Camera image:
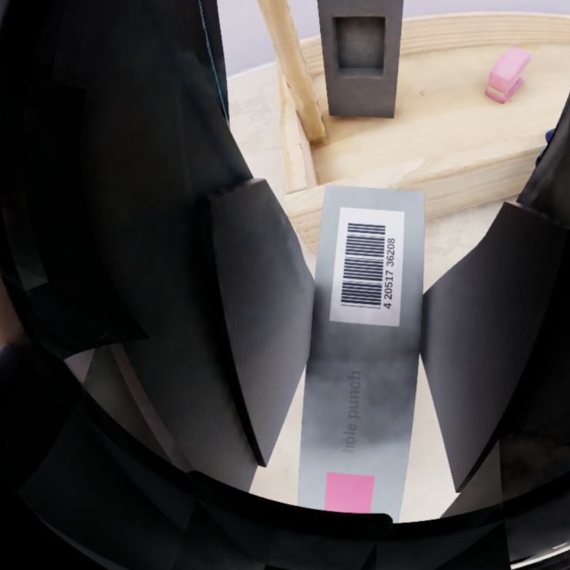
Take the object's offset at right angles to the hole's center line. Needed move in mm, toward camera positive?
-2.1 mm
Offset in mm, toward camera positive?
2.1 mm
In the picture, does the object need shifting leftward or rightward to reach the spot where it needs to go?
It needs shifting leftward.
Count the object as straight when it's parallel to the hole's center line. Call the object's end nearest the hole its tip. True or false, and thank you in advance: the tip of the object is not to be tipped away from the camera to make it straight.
False
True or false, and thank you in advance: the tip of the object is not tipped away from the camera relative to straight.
True
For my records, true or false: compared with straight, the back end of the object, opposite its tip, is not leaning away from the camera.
False
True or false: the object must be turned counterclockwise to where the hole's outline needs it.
True
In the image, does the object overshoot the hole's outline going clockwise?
Yes.
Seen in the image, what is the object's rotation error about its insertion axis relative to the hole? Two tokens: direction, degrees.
clockwise 2
